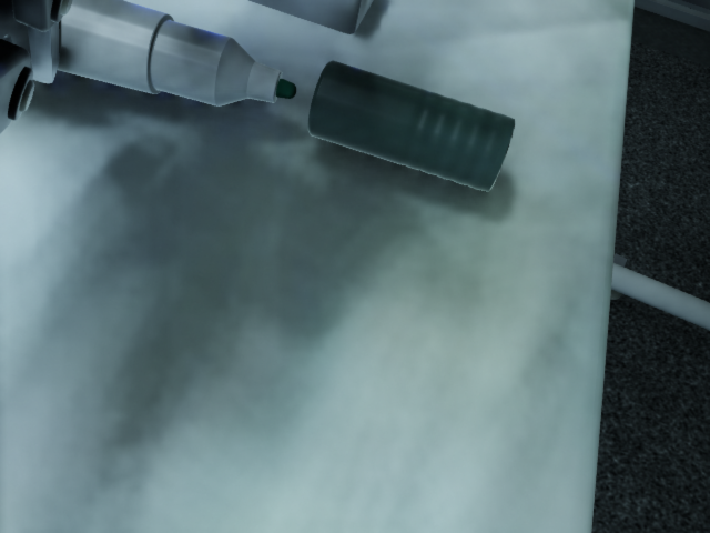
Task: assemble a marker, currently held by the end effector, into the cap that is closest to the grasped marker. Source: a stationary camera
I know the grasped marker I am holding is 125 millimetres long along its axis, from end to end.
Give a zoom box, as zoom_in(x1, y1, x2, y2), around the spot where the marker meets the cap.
zoom_in(180, 0, 360, 180)
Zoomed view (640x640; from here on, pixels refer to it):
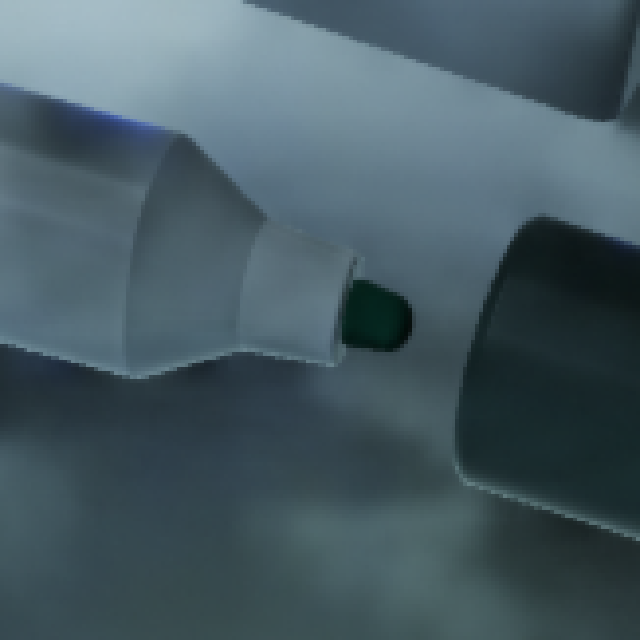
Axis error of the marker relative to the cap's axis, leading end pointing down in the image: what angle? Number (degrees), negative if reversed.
-2
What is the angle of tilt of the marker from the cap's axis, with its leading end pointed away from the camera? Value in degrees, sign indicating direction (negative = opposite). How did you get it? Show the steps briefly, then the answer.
Leading end at [411, 328]
20 mm back along its center line: [100, 241]
If it were straight, that would be at [114, 231]
The difference has a component of 14.2 px closer to the camera
At about 6.09 px/mm, that's 14.2 / 6.09 = 2.3 mm
Its back end leans asin(2.3 / 20) = 7° that way, so its leading end points farther from the camera
Final answer: +7
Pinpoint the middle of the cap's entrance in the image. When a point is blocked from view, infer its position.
[498, 349]
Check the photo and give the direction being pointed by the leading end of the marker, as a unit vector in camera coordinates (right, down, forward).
[0.97, 0.26, 0.04]
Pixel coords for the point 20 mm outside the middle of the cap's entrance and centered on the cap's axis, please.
[204, 253]
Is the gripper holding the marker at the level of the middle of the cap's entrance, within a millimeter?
No
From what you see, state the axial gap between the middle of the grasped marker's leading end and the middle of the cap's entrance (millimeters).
5.2 mm
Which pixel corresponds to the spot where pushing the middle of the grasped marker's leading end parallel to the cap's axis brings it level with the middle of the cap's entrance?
[490, 353]
